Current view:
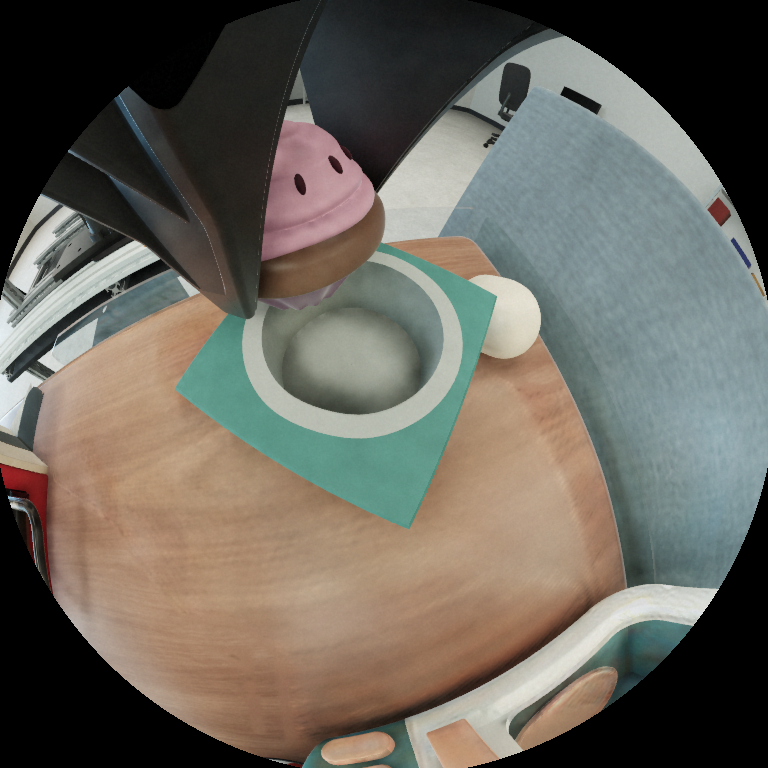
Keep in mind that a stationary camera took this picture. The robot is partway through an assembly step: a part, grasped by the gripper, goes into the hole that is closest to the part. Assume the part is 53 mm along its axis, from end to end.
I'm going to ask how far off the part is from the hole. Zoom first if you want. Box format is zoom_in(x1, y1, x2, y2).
zoom_in(90, 50, 510, 470)
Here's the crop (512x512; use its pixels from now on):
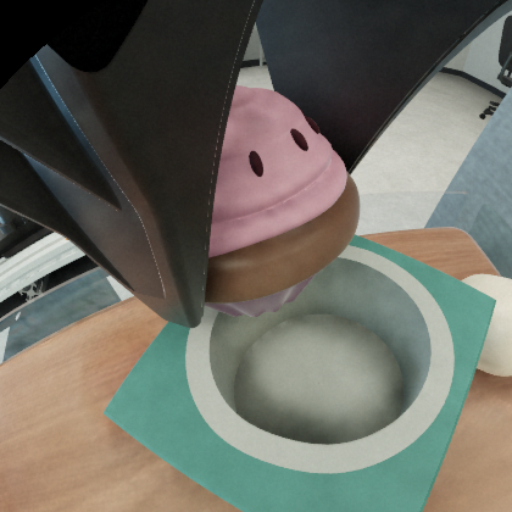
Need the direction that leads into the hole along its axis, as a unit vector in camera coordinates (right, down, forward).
[-0.12, 0.36, 0.92]
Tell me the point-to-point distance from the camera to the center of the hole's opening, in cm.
8.4 cm
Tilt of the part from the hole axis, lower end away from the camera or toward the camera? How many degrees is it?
1 deg toward
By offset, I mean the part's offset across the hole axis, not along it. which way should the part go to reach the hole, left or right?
right
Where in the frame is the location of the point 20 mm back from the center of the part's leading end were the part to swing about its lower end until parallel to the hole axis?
[248, 223]
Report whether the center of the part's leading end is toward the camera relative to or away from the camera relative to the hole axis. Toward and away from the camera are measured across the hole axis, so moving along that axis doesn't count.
Away
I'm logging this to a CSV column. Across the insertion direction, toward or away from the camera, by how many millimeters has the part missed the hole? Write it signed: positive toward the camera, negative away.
-18.2
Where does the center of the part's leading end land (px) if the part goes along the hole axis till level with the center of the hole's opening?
[259, 287]
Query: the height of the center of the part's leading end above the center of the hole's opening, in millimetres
2.7
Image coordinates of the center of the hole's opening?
[320, 333]
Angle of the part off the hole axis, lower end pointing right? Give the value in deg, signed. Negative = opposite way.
3
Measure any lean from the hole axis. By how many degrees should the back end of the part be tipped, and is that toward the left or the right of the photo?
3°, toward the right.
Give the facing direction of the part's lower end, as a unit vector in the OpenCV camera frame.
[-0.07, 0.37, 0.93]
